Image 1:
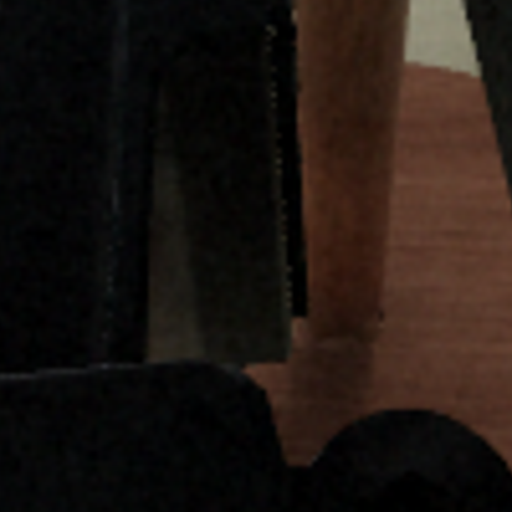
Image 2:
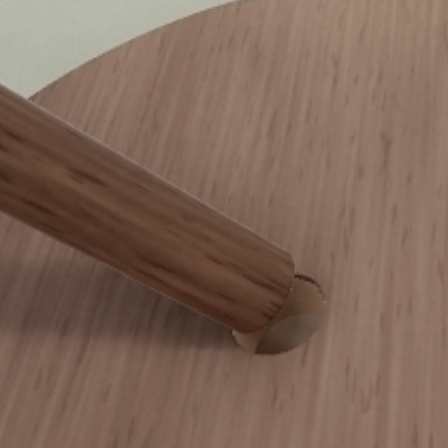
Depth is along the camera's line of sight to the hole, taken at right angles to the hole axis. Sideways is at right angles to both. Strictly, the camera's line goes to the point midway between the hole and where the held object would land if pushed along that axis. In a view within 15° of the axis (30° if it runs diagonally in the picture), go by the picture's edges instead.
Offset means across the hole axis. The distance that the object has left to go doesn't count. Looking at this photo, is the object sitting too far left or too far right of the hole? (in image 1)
It's sitting too far right.
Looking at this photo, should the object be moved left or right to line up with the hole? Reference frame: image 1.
It should be moved left.
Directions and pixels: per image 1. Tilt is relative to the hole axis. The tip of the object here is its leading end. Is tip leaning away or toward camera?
away
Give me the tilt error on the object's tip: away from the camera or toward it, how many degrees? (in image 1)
Away from the camera, 33.2°
